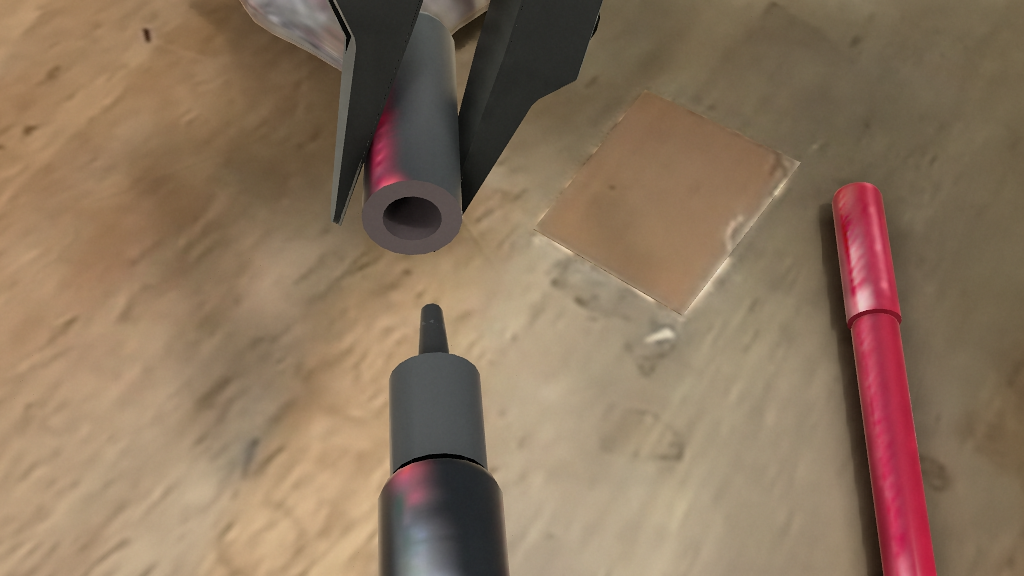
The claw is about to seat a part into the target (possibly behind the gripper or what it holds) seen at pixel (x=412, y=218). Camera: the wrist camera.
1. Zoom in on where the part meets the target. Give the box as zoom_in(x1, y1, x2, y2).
zoom_in(150, 60, 600, 510)
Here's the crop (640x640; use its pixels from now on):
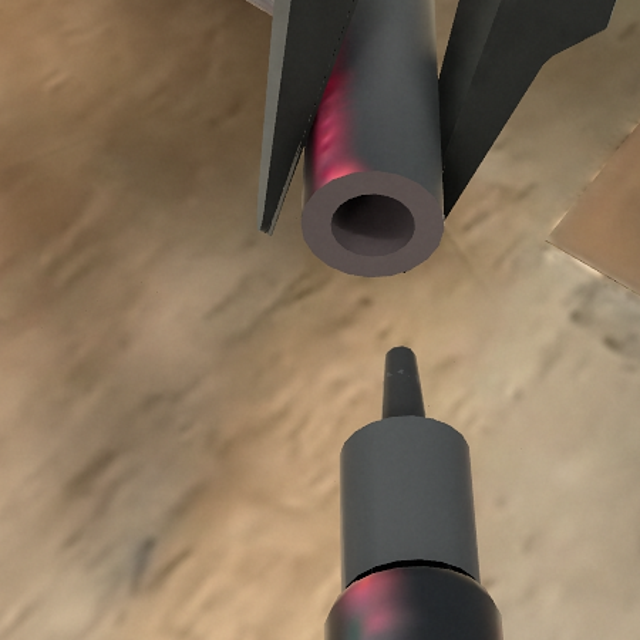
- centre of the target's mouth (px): [373, 225]
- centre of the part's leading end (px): [400, 354]
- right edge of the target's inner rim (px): [415, 225]
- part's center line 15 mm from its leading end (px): [406, 480]
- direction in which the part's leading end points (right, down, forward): [-0.08, -0.73, 0.68]
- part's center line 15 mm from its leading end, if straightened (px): [401, 477]
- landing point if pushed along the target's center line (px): [398, 193]
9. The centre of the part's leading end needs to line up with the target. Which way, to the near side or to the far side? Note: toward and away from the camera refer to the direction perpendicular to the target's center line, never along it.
far side
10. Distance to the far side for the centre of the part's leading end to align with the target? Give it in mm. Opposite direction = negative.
5
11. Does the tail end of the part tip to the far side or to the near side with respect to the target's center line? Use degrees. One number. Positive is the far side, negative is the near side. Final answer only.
1
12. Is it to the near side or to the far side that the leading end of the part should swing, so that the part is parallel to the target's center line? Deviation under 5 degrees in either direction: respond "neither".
neither
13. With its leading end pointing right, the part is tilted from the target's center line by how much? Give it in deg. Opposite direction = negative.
-1
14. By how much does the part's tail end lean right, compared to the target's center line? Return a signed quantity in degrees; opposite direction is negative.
1
